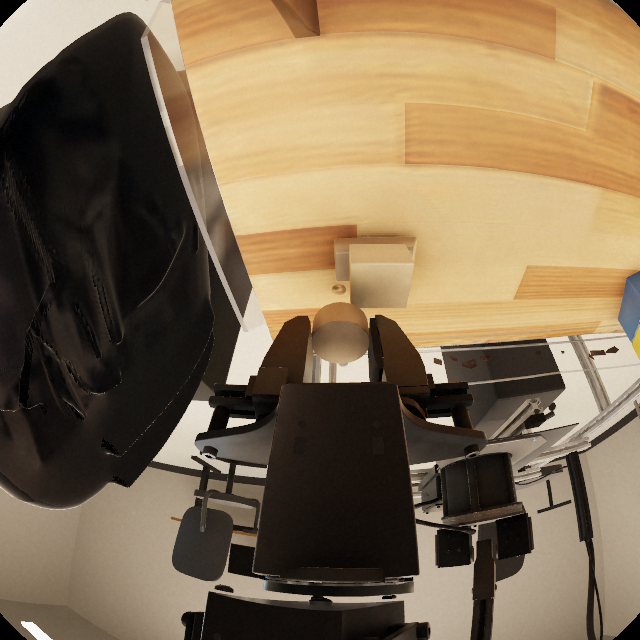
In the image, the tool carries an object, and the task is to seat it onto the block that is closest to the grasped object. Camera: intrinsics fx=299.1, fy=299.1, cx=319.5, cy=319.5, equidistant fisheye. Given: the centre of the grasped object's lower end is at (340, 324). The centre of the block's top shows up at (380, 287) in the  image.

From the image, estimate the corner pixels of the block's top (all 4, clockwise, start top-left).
(350, 263), (415, 263), (406, 309), (350, 309)
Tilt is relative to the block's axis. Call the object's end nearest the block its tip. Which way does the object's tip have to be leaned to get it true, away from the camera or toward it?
Toward
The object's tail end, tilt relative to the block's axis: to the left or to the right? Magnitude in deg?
right, 1°
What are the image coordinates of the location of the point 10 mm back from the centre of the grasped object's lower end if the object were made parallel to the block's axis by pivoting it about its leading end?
(340, 340)
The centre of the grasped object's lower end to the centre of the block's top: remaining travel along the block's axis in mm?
9.3 mm
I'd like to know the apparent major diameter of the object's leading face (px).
55 px
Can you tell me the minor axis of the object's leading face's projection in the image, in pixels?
42 px
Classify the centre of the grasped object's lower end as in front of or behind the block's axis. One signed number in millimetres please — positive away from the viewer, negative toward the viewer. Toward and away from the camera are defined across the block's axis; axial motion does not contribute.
13.8
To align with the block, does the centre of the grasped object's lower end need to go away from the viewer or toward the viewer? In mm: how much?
toward, 13.8 mm
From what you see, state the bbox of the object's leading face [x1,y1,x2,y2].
[313, 301, 367, 344]
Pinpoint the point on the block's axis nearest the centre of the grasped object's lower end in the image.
(382, 301)
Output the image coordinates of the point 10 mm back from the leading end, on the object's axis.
(340, 337)
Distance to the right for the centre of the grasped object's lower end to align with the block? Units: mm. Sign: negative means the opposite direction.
20.7
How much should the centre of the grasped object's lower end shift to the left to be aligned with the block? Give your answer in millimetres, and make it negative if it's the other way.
-20.7
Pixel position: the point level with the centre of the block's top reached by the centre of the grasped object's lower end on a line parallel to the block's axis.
(340, 310)
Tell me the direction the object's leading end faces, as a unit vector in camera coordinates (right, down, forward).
[0.05, -0.62, 0.78]
